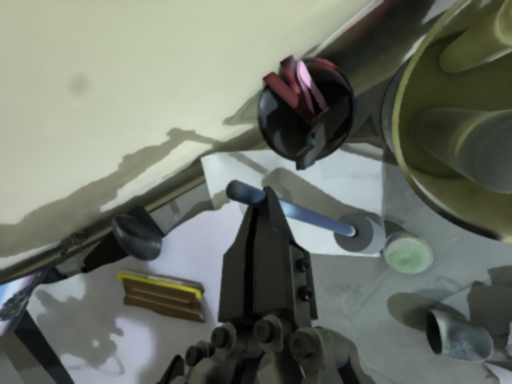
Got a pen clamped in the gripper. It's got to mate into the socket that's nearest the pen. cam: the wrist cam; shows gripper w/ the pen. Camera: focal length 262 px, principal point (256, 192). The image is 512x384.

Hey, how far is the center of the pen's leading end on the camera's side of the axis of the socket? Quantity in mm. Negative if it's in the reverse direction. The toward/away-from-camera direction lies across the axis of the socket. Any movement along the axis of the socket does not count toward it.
-0.1

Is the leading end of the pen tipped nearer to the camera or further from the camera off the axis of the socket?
Nearer

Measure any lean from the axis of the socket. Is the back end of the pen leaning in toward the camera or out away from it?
away

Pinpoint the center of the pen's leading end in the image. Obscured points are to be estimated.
(350, 231)

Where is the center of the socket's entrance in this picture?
(352, 232)

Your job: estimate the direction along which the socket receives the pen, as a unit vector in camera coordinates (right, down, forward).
[0.57, 0.23, 0.79]

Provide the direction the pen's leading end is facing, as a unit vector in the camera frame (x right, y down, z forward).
[0.62, 0.24, 0.75]

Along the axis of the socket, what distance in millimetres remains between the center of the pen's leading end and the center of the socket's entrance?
Unclear at this size: probably 0 to 20 mm. A closer look would help.

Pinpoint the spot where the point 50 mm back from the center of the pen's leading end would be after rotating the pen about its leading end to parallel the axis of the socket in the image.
(328, 223)

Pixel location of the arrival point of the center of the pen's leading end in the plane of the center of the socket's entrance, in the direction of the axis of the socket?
(352, 232)
